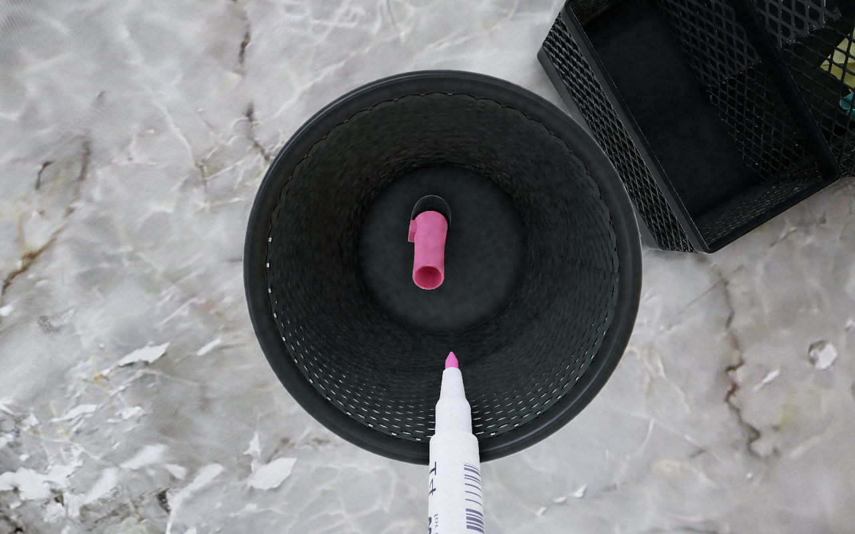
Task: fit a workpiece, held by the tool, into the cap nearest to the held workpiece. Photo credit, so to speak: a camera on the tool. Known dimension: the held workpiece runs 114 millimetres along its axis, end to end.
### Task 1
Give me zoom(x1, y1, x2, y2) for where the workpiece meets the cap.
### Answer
zoom(280, 170, 560, 450)
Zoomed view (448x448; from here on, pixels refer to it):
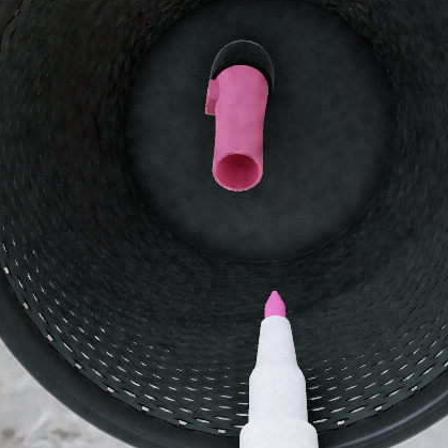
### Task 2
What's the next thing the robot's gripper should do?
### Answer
Tilt the workpiece's tail end 6.6° closer to the camera, pivoting on its leading end. Move the workpiece 7.1 mm left. Then guide it straight in.
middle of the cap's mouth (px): [237, 171]
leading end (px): [274, 292]
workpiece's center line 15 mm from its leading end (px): [276, 374]
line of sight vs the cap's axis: 36.5°
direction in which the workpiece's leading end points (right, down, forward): [0.02, -0.66, 0.75]
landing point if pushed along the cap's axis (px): [270, 171]
